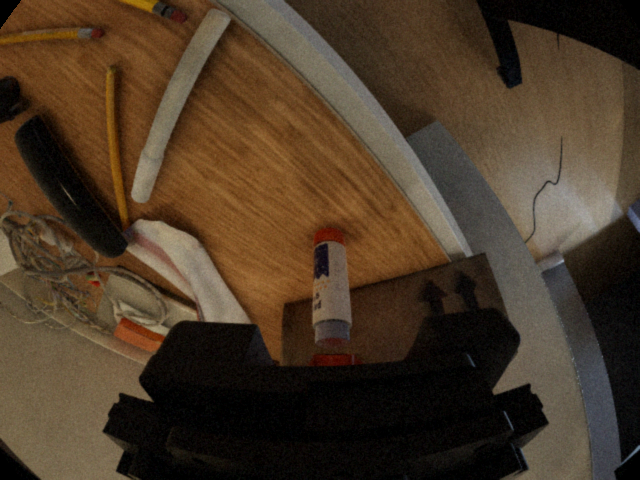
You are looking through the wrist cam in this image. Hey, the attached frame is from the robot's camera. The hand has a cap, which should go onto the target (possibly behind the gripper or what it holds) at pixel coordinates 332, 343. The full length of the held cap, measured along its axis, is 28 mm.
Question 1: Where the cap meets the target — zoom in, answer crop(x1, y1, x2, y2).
crop(280, 300, 380, 400)
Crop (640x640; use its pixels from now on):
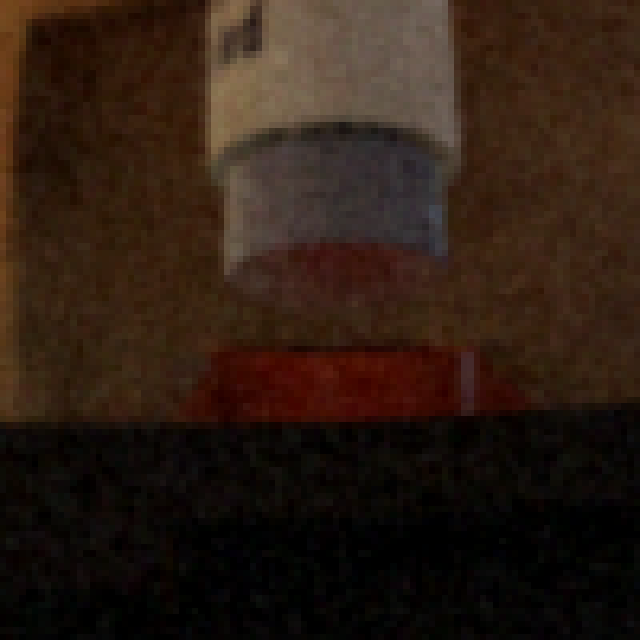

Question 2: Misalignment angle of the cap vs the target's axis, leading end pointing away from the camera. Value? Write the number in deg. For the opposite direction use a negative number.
-18

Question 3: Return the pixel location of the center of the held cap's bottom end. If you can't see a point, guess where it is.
(343, 348)

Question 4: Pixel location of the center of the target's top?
(337, 278)

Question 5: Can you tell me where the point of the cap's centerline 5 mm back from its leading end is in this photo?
(344, 398)

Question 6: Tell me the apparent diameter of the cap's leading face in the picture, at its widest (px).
278

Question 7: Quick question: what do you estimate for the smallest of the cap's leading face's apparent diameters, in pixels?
9

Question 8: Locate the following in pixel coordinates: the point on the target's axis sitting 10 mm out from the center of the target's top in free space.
(338, 374)

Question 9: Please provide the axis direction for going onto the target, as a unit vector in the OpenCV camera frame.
[0.01, -0.75, 0.66]

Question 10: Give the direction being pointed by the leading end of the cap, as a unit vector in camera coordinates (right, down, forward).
[0.00, -0.92, 0.39]

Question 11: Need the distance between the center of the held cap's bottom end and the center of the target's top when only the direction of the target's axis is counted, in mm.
7.3

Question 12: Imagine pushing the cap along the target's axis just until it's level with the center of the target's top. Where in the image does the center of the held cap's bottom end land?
(342, 279)

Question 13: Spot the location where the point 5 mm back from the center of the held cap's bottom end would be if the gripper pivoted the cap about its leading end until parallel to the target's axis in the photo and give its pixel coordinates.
(344, 397)
